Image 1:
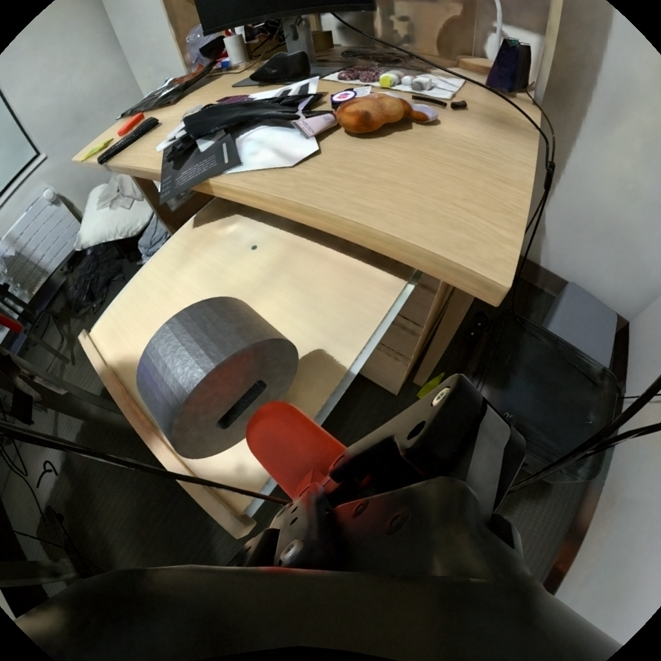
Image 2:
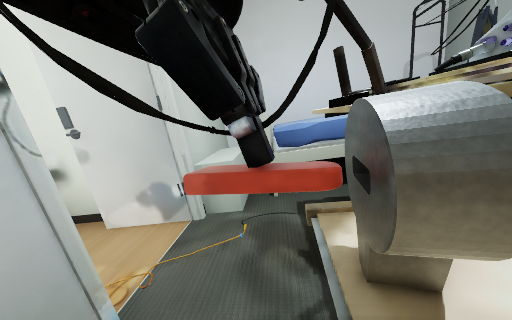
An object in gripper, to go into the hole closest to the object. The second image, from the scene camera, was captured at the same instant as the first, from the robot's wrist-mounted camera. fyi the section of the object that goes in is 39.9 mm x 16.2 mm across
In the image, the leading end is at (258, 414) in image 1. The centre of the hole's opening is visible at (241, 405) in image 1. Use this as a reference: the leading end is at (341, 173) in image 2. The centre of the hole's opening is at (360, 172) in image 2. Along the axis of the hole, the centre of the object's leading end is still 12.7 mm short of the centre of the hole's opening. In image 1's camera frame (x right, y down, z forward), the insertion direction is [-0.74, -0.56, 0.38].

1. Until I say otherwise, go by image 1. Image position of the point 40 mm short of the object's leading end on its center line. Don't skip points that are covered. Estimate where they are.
(305, 460)
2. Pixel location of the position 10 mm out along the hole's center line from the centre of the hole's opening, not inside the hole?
(251, 416)
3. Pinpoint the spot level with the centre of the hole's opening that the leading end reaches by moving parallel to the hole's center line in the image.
(245, 400)
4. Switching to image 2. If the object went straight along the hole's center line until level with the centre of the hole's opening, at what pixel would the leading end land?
(361, 172)
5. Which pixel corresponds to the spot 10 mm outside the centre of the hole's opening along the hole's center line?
(344, 173)
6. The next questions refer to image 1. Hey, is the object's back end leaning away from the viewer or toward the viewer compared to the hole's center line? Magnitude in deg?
toward, 1°
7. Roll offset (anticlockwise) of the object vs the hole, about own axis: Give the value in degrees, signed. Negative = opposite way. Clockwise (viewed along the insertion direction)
8
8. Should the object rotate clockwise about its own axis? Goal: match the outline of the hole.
yes
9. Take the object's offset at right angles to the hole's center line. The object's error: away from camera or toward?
Toward the camera.
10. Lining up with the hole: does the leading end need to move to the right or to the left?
left
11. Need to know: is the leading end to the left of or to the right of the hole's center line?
right
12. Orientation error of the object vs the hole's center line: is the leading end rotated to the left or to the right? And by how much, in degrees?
0°
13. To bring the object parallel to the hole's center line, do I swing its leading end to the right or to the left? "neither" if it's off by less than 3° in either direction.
neither
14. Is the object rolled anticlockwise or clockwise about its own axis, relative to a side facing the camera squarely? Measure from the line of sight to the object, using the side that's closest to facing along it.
anticlockwise
